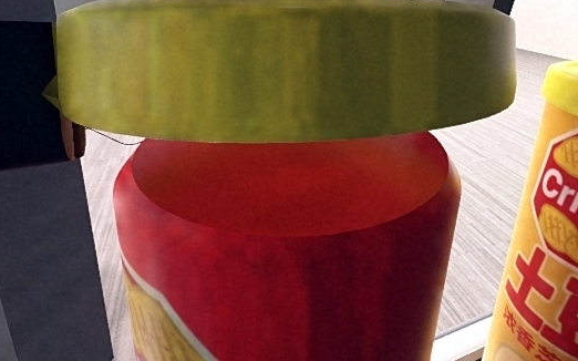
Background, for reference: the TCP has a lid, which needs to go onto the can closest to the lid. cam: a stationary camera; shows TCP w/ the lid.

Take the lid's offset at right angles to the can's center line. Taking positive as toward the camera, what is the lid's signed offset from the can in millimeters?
+4.3 mm
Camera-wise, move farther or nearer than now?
Farther
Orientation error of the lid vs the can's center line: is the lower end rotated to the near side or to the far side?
near side
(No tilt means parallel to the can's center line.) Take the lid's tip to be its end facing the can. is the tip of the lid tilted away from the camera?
no
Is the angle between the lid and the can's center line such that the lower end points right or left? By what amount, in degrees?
right, 3°
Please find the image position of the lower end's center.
(308, 87)
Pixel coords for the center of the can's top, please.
(302, 138)
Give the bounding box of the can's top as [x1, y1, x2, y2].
[125, 94, 453, 241]
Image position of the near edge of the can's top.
(296, 242)
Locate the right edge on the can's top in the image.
(443, 141)
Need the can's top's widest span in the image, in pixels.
328 px
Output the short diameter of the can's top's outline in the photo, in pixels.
146 px
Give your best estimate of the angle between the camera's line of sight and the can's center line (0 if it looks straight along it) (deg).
66°
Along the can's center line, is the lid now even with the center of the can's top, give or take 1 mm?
no
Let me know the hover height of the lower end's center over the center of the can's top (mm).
12.7 mm
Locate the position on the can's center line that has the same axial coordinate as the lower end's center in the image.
(303, 81)
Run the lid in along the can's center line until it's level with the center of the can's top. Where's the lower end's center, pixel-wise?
(305, 148)
